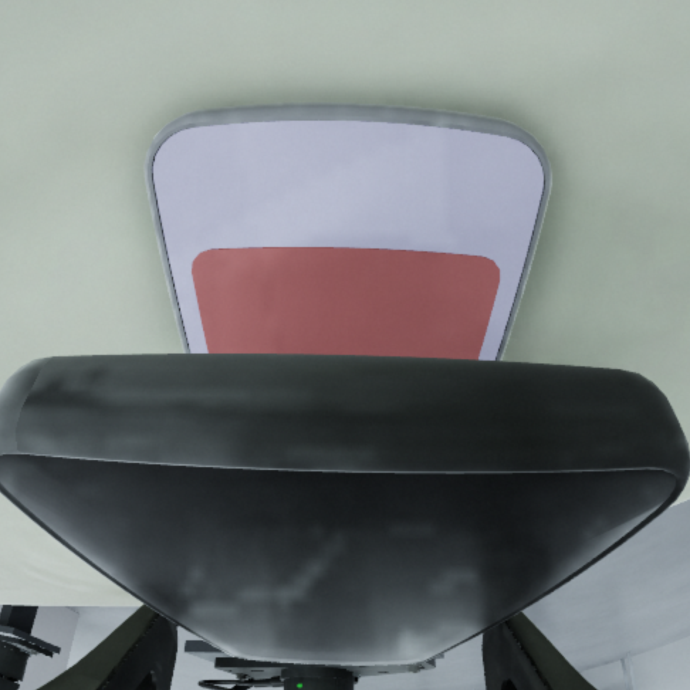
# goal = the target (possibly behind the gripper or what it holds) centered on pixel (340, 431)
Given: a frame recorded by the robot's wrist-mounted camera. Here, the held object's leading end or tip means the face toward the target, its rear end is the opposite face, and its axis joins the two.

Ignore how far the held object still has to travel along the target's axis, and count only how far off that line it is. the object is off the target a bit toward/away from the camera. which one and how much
away, 8.2 mm
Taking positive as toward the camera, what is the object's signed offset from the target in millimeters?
-8.2 mm
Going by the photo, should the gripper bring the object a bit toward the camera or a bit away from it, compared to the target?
A bit toward the camera, 8.2 mm.
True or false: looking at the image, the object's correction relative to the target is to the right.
True
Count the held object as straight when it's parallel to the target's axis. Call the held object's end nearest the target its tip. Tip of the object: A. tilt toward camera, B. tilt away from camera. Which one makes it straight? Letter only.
B
